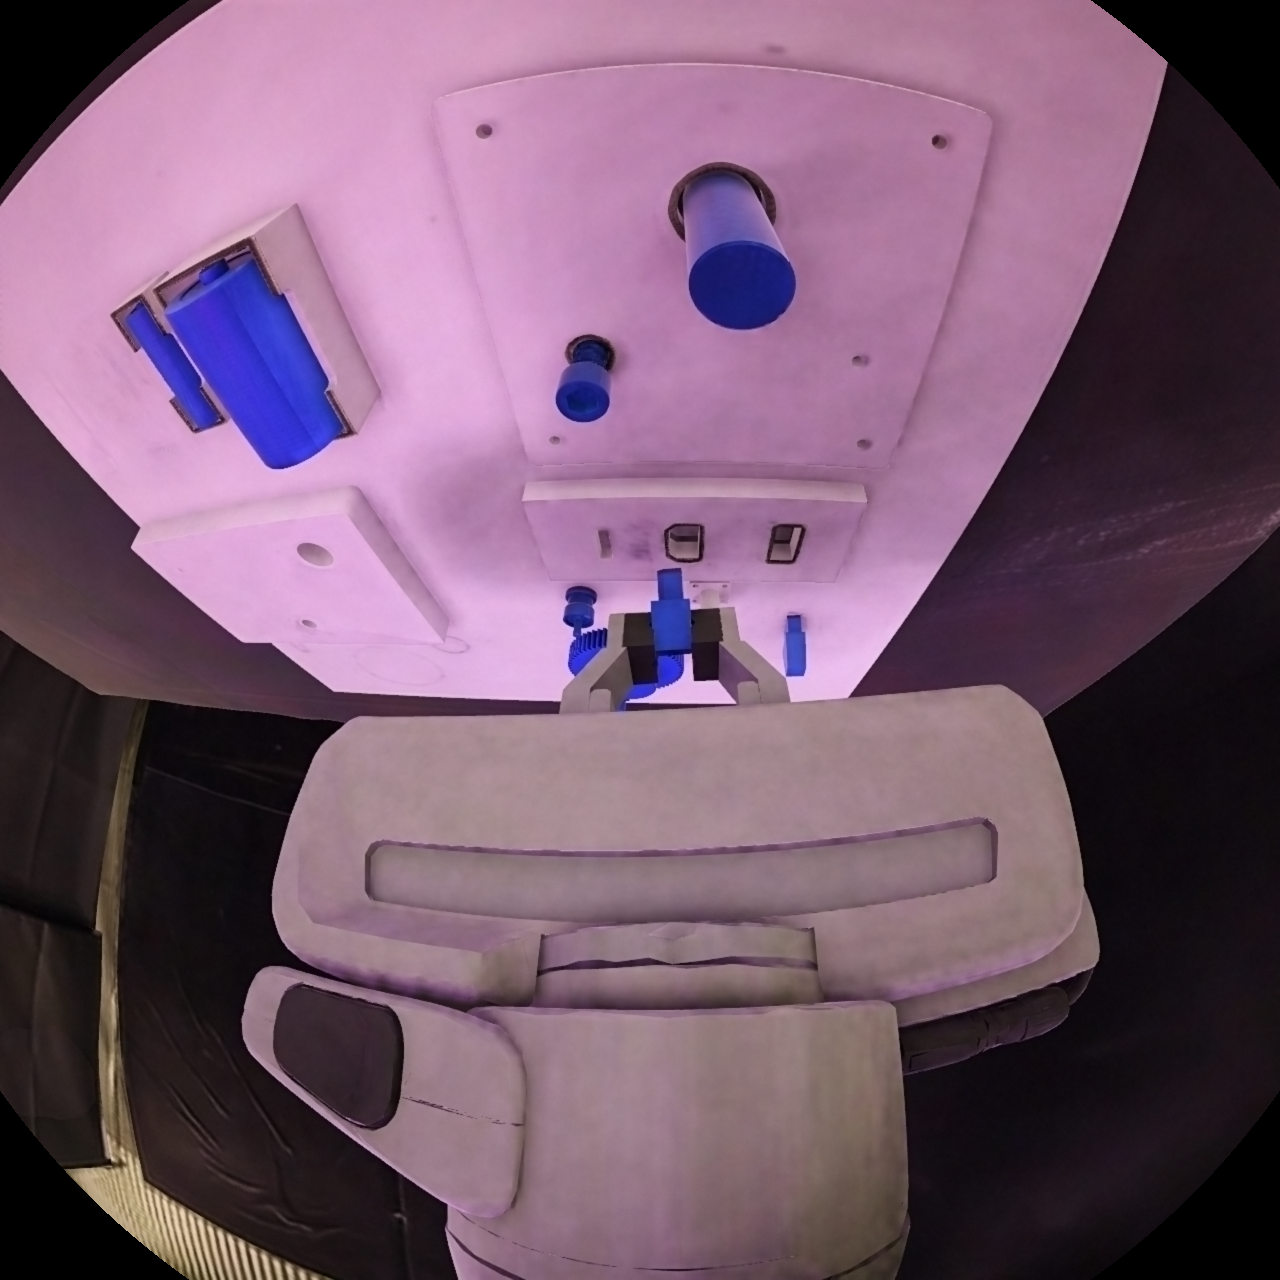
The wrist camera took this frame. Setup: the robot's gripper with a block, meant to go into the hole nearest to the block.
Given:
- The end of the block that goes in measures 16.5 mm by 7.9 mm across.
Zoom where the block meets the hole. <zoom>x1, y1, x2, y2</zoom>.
<zoom>550, 460, 780, 690</zoom>
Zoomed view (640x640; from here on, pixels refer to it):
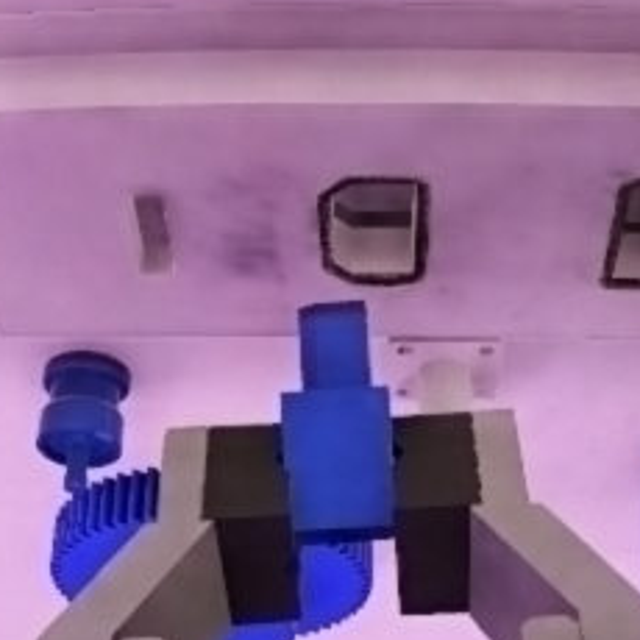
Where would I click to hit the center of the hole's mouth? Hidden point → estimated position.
(373, 233)
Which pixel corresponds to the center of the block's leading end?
(335, 318)
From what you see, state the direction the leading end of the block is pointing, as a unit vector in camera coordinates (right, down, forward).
[-0.04, -0.99, 0.12]
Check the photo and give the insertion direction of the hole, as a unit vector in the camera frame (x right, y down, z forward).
[0.04, -0.89, 0.46]
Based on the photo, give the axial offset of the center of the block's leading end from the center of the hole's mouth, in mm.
18.1
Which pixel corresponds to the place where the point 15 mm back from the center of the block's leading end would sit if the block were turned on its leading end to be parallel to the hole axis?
(334, 427)
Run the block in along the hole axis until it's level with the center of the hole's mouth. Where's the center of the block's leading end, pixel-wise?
(337, 199)
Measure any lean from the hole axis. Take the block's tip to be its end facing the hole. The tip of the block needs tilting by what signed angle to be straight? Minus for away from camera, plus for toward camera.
-20.3°
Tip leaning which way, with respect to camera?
Toward the camera.
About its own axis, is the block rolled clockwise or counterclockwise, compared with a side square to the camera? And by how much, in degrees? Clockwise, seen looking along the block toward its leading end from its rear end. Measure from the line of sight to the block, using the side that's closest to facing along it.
3.2° counterclockwise
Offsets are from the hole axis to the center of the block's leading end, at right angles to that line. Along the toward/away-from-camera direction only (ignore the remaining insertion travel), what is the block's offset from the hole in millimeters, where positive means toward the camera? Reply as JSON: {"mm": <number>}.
{"mm": 7.0}
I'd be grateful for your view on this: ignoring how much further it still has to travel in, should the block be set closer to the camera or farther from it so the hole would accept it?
farther
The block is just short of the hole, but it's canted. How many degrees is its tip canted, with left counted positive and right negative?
+3.6°
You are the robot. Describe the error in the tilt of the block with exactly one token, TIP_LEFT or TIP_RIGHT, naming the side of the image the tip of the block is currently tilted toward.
TIP_LEFT
